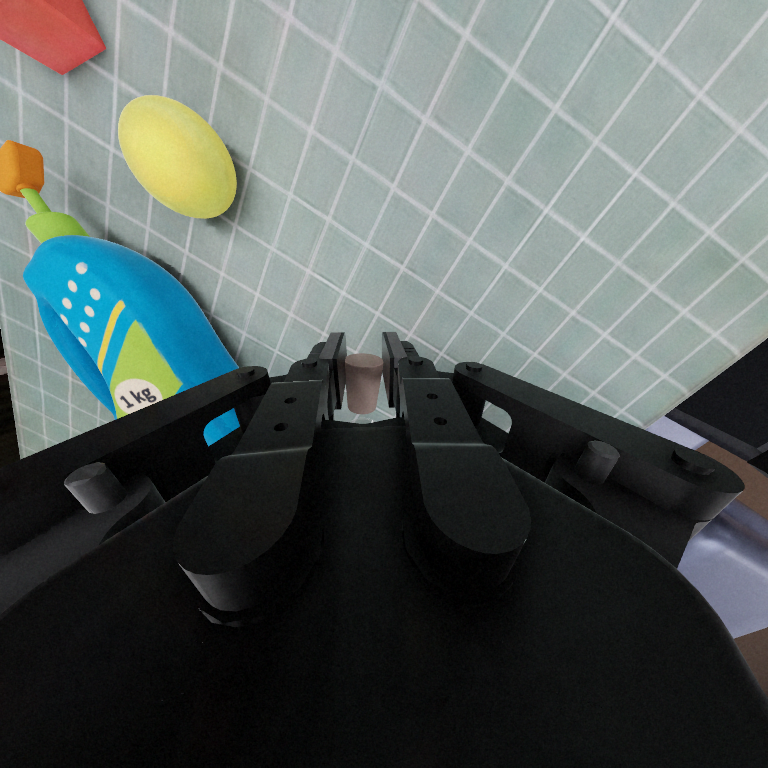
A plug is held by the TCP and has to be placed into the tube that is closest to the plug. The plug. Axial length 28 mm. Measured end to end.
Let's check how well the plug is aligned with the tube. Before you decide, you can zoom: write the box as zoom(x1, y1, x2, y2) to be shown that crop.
zoom(290, 330, 420, 460)
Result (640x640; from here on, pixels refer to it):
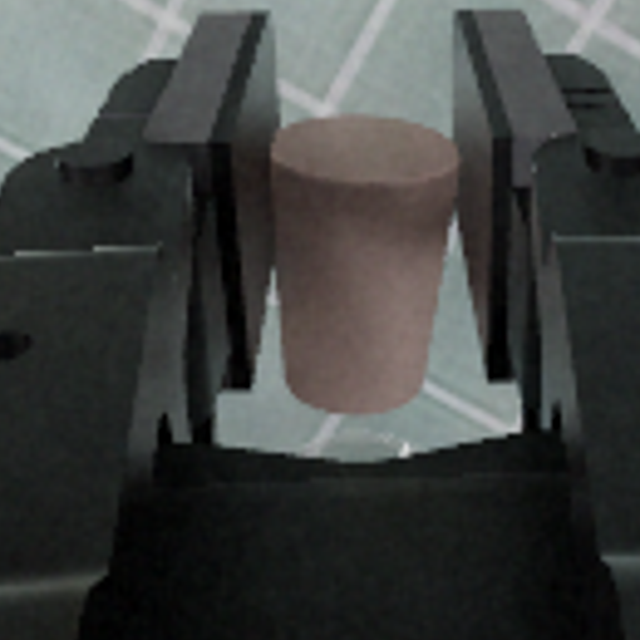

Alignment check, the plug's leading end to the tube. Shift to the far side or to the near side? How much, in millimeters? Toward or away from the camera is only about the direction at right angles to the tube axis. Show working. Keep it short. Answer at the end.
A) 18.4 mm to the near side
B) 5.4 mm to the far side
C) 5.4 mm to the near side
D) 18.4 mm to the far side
Leading end at (354, 379), tube at (370, 475)
Gap along the axis ≈ 16.1 mm
Pushed straight in, it lands at (338, 498)
Its miss has a component of 27.3 px to the near side
Scale that way ≈ 5.05 px/mm
Offset = 27.3 / 5.05 = 5.4 mm
Final answer: B

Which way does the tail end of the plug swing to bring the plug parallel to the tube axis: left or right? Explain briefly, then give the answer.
Leading end at (354, 379)
20 mm back along its center line: (361, 213)
If it were straight, that would be at (377, 214)
The difference has a component of 15.6 px left
At about 9.73 px/mm, that's 15.6 / 9.73 = 1.6 mm
Its tail end leans asin(1.6 / 20) = 5° that way, so its leading end points right
Final answer: Right

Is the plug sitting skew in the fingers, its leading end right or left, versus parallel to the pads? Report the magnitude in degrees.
4° left
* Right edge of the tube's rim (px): (439, 484)
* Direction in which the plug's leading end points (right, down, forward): [-0.08, 0.90, 0.44]
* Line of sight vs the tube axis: 55°
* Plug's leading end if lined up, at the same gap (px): (387, 359)
